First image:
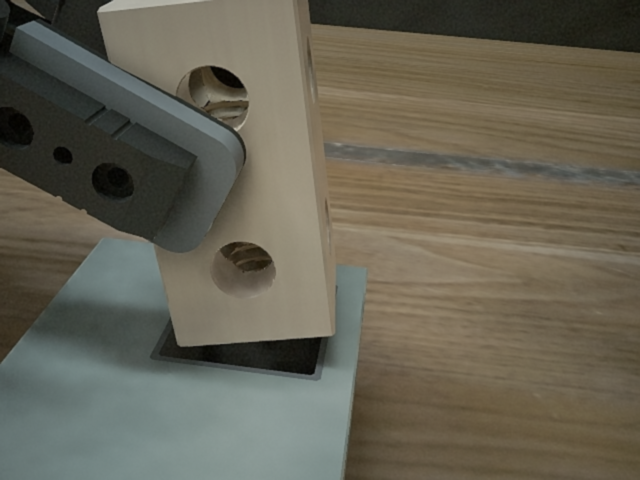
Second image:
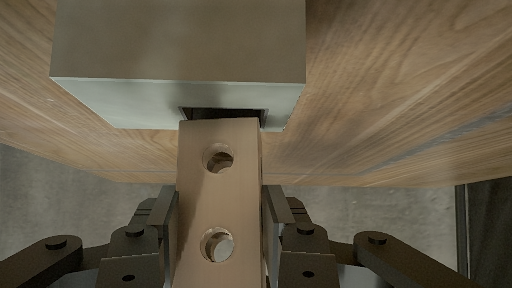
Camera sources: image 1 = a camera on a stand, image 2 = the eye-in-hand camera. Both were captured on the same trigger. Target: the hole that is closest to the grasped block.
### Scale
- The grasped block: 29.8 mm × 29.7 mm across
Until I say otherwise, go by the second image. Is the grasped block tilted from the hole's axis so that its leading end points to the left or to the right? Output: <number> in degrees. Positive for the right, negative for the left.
-1

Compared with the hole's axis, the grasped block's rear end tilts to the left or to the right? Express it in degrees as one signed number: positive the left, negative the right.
-1

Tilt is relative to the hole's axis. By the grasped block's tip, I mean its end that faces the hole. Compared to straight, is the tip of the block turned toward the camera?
No

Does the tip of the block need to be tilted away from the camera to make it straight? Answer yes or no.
no

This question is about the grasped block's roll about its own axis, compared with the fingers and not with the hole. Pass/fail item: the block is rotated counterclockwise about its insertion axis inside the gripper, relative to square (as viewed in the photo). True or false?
True

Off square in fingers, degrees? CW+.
-8°

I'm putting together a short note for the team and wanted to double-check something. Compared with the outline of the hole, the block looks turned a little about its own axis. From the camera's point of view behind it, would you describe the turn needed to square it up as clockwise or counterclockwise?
Clockwise

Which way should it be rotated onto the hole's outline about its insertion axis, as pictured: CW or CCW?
CW

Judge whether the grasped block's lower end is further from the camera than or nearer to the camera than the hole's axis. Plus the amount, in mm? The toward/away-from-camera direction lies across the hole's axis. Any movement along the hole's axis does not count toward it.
further, 3 mm

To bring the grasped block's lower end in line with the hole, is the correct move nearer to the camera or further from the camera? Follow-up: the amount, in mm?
nearer, 3 mm

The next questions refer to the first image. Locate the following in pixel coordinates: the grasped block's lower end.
[263, 300]

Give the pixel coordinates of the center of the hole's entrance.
[251, 318]

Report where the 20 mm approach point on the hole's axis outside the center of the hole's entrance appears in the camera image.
[252, 235]

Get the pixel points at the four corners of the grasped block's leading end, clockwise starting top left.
[204, 270], [336, 259], [335, 337], [177, 349]

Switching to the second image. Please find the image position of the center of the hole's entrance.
[224, 118]

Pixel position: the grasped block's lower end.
[223, 132]

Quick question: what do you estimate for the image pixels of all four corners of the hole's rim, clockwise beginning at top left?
[181, 107], [265, 109], [261, 127], [190, 126]

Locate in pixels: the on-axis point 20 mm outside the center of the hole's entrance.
[223, 168]

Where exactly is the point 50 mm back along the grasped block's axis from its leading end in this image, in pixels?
[222, 261]

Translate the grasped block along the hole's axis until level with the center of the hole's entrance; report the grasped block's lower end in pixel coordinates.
[223, 120]

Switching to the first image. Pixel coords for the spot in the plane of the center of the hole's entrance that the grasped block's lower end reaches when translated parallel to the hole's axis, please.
[263, 321]

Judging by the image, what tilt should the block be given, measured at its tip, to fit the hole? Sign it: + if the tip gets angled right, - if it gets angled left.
-9°

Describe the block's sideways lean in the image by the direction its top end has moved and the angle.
Left, 9°
